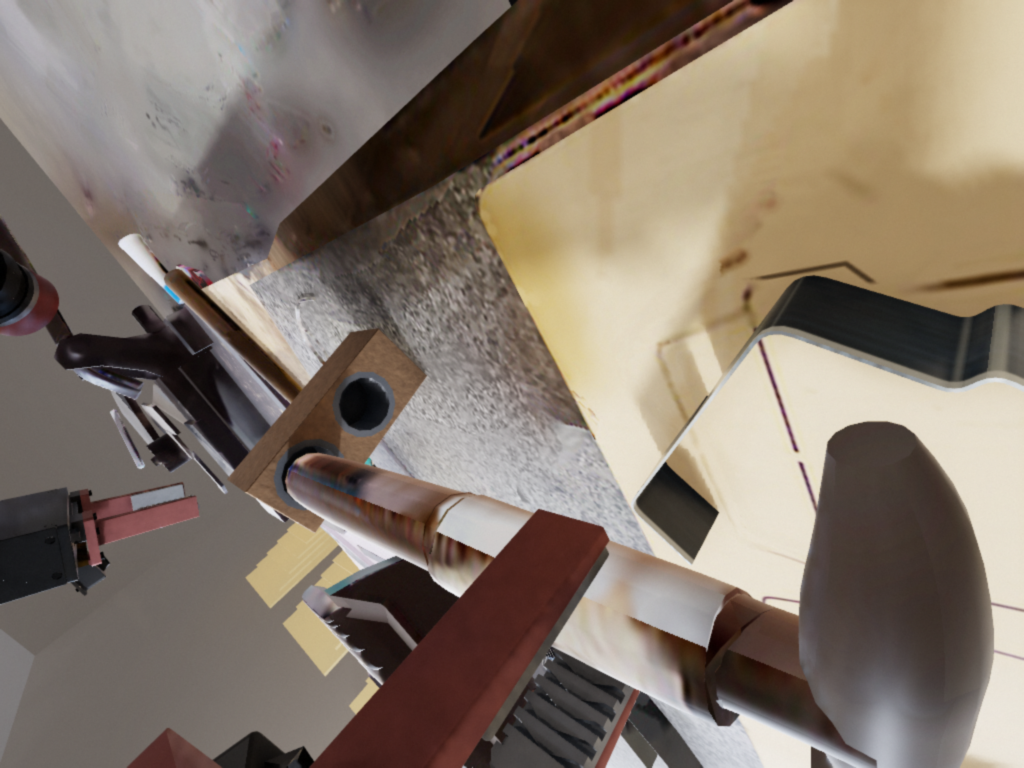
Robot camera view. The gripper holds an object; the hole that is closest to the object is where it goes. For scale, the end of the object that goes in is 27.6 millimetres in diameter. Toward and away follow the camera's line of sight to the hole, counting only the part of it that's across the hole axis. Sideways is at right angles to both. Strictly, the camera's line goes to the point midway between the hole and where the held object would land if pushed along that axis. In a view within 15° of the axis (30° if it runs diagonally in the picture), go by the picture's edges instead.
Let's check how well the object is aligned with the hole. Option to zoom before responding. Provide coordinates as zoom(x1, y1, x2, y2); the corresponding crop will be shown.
zoom(220, 350, 420, 550)
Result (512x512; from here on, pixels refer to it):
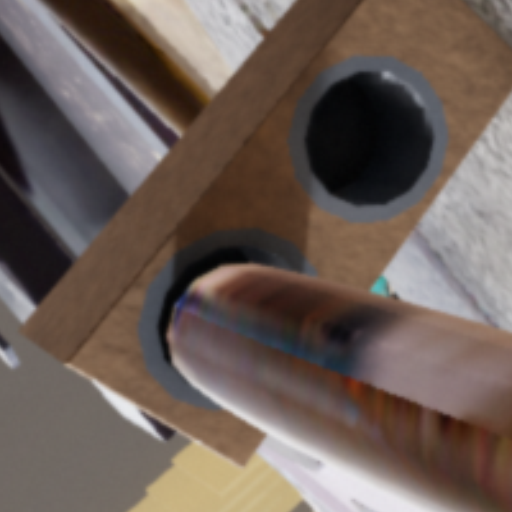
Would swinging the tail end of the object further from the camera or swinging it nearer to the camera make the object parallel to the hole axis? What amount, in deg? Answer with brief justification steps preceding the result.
If it were straight, the object would be seen about 23° from end-on
It's seen about 22° from end-on
Its tail end leans 23 - 22 = 1° nearer to the camera, so its leading end points further from the camera
Answer: further, 1 degree
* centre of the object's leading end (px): [234, 327]
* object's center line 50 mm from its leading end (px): [342, 372]
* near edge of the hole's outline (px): [168, 288]
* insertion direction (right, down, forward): [-0.67, -0.02, 0.74]
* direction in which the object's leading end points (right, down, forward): [-0.67, -0.01, 0.74]
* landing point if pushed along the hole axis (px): [232, 326]
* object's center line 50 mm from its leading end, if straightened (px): [342, 375]
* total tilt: 1 degree
